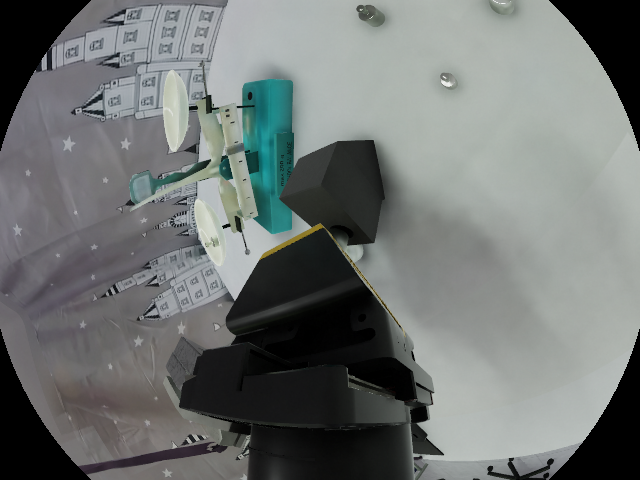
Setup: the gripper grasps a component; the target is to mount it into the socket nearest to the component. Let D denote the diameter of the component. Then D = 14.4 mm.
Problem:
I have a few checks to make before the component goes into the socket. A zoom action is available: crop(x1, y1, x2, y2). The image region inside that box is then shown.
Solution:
crop(280, 200, 380, 300)
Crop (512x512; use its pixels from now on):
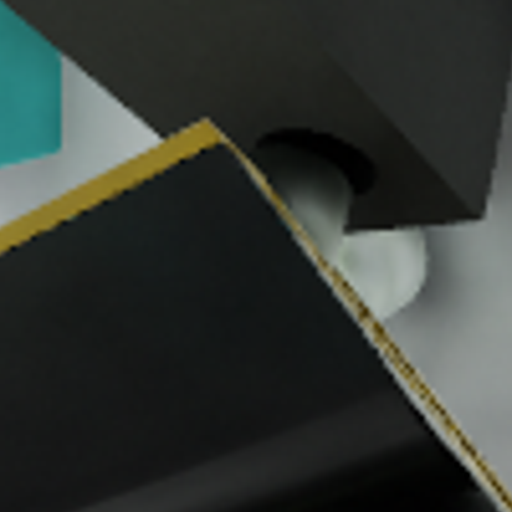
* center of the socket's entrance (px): (315, 164)
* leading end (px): (293, 183)
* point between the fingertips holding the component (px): (247, 244)
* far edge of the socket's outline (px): (306, 193)
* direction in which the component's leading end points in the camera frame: [0.27, -0.76, 0.59]
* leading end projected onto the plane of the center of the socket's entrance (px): (297, 168)
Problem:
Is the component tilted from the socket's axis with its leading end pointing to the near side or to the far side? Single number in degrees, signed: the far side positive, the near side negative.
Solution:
+10
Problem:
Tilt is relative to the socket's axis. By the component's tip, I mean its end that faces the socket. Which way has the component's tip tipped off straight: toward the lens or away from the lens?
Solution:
Away from the lens, by 10°.
